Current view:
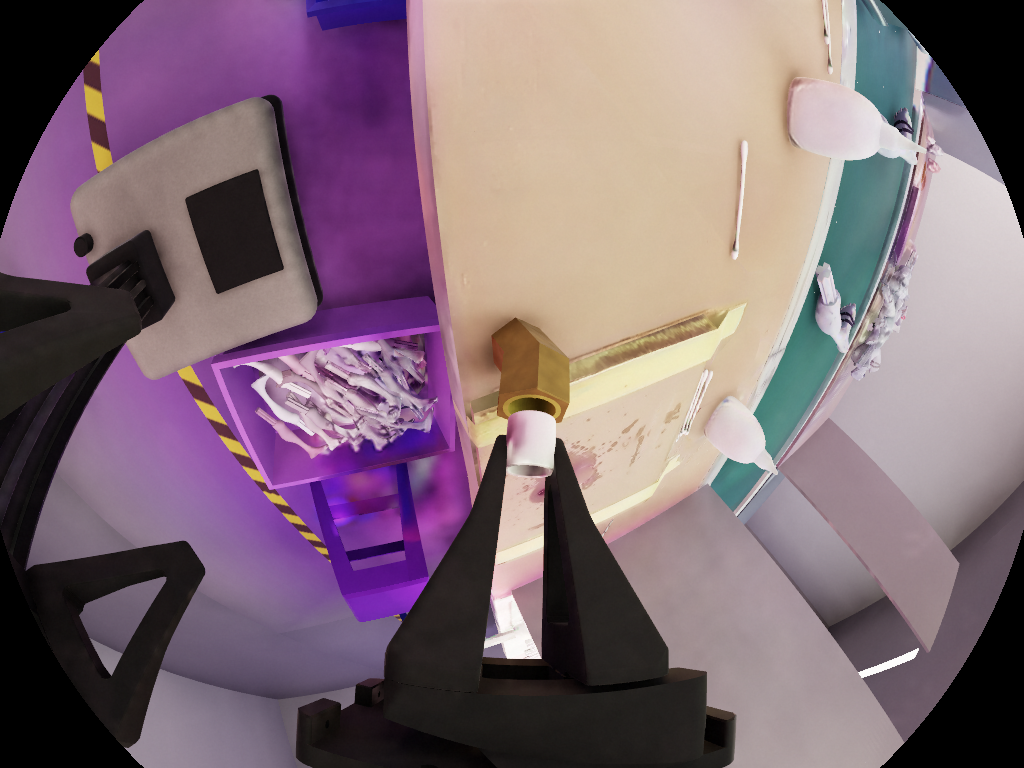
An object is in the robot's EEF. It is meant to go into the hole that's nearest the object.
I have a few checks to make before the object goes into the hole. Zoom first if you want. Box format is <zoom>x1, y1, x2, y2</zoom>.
<zoom>450, 310, 630, 490</zoom>
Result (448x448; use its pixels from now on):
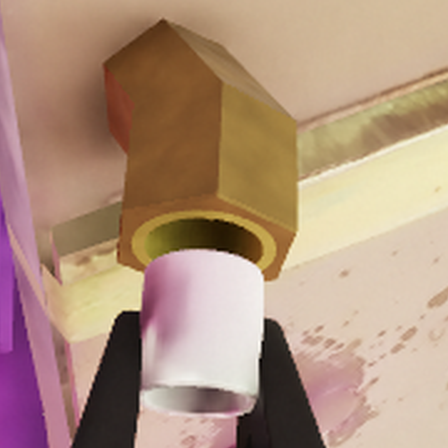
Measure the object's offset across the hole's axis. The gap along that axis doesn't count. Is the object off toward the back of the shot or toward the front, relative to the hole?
Toward the front
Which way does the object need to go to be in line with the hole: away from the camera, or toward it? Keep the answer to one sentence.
It needs to go away from the camera.
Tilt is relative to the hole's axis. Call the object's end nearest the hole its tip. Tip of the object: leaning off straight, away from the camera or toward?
Toward
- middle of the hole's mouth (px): [203, 249]
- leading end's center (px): [203, 274]
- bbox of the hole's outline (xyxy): [144, 217, 263, 277]
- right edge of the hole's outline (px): [263, 252]
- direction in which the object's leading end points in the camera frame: [0.07, -0.87, 0.49]
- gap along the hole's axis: 9 mm
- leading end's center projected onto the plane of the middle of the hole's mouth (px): [206, 218]
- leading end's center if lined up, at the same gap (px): [200, 303]
